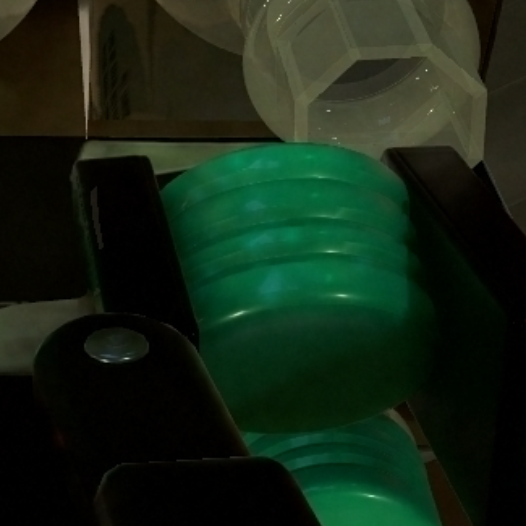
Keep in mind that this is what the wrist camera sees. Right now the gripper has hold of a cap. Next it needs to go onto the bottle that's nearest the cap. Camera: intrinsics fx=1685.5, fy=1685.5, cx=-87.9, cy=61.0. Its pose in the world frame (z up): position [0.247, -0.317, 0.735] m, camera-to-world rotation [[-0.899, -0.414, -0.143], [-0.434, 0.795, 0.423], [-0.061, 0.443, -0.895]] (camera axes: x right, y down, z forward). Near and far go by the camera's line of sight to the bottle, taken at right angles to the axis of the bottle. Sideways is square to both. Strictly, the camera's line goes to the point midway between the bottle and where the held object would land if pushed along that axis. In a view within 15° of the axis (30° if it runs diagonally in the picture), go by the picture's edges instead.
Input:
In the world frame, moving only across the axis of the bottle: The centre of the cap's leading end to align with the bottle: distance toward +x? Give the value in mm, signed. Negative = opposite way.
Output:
-10
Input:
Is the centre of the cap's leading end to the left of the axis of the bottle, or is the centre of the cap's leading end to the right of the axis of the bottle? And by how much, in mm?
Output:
13 mm left
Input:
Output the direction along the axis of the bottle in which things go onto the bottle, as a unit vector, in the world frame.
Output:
[0.00, 0.00, -1.00]
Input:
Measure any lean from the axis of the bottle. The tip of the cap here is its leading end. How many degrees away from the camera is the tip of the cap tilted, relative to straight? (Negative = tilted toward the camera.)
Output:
-25°
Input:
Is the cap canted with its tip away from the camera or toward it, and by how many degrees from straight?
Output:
Tip toward the camera, 25°
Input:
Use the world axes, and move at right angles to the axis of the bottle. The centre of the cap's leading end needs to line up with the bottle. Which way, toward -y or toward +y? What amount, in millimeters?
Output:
9 mm -y
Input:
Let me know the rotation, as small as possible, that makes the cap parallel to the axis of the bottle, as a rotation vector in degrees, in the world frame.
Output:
[21, 14, 0]
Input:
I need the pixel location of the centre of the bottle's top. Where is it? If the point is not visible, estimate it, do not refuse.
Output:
(388, 130)
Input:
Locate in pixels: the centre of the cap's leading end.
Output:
(273, 214)
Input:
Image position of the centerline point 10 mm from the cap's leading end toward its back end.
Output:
(288, 305)
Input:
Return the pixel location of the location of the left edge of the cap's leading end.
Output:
(144, 240)
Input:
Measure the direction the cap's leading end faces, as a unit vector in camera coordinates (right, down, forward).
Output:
[0.00, -0.78, 0.62]
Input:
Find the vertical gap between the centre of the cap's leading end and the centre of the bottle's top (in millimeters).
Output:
11
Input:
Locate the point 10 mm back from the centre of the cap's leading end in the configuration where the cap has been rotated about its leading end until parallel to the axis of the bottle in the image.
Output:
(288, 272)
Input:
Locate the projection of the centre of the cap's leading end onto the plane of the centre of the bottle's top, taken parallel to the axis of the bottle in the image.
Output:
(259, 156)
